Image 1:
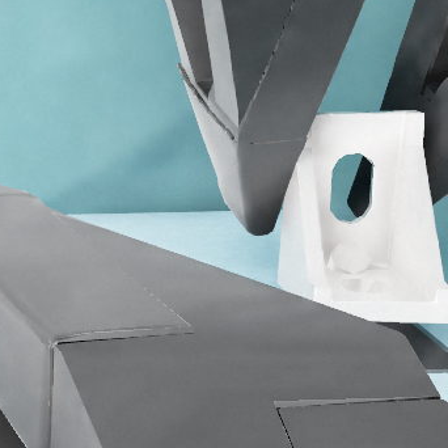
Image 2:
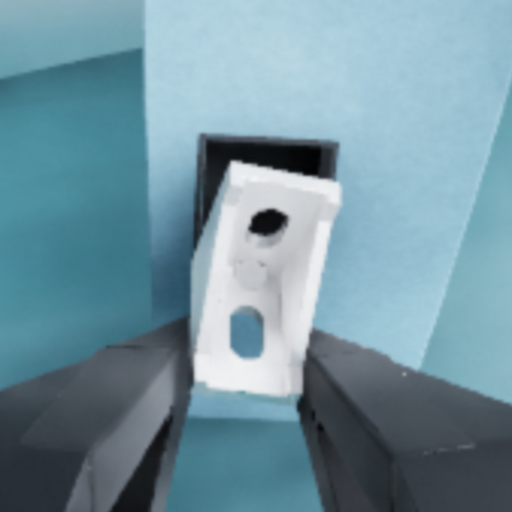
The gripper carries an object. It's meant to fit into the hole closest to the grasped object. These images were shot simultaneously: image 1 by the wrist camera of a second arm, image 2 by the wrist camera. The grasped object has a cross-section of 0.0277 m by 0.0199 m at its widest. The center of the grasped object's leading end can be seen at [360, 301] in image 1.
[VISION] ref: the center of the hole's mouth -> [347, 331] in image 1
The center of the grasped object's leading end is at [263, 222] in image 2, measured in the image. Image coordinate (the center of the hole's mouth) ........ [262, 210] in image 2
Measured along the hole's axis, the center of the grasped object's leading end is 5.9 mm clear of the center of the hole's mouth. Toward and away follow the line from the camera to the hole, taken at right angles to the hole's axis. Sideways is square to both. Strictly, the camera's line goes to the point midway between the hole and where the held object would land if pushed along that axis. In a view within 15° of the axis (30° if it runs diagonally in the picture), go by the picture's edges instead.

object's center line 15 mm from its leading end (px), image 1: [367, 204]
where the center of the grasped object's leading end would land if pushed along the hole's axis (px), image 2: [263, 199]
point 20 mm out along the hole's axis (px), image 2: [261, 293]
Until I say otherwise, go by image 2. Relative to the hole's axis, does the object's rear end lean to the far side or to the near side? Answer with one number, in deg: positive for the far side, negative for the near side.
8
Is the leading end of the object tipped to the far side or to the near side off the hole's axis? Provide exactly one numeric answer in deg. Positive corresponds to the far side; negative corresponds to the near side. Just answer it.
-8
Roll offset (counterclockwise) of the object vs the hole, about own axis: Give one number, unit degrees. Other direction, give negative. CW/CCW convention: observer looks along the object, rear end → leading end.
-11
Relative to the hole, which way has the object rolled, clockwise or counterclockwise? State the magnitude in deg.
11° clockwise
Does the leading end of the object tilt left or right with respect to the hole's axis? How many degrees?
0°
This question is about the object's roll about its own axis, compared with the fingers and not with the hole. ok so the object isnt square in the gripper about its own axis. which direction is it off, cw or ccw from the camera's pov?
cw
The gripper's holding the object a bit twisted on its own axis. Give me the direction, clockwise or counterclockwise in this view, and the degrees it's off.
Clockwise, 14°
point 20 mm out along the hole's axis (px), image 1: [366, 208]
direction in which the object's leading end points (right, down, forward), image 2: [-0.02, -0.83, 0.56]
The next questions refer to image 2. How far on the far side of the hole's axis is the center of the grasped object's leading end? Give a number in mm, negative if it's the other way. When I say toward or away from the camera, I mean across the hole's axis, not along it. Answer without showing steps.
-2.6
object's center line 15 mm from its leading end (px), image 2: [263, 294]
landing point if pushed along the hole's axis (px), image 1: [354, 338]
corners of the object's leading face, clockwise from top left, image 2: [226, 160], [343, 182], [294, 275], [192, 259]
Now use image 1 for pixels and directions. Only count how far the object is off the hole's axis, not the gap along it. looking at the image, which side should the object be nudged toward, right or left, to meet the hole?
left
